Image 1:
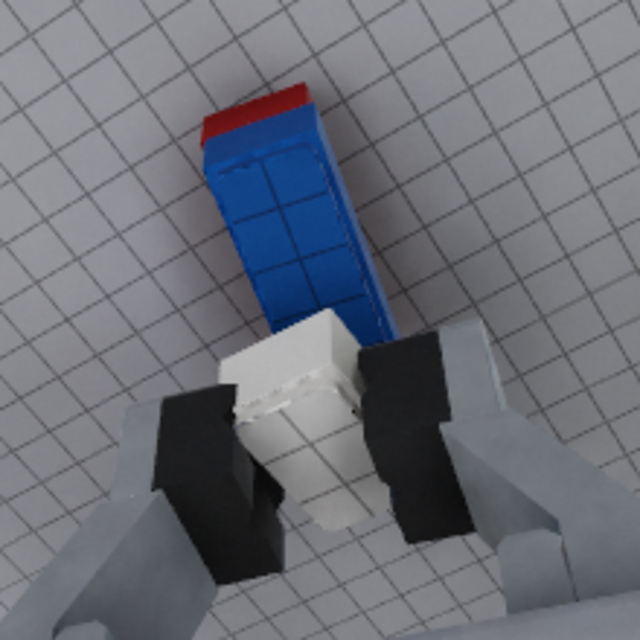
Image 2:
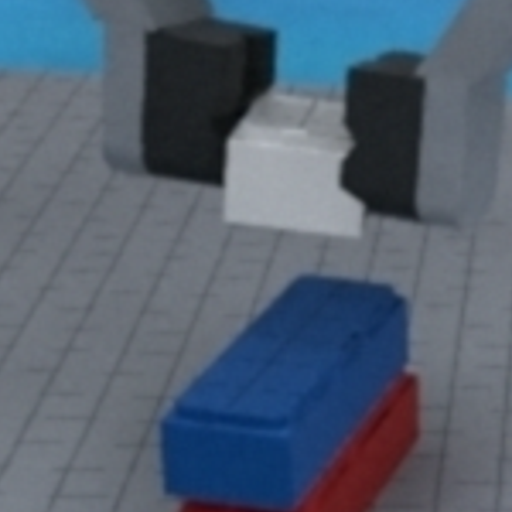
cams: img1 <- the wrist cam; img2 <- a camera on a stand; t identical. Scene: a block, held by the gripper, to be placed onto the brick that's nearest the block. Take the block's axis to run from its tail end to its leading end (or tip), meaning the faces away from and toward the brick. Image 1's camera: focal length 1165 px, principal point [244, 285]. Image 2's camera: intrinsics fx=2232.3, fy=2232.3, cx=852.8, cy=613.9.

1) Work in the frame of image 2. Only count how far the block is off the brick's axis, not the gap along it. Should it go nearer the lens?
Yes
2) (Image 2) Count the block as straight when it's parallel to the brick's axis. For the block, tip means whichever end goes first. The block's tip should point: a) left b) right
b
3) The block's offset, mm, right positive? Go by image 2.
2 mm
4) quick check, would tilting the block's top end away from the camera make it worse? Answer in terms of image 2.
yes
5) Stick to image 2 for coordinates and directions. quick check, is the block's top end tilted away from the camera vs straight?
yes
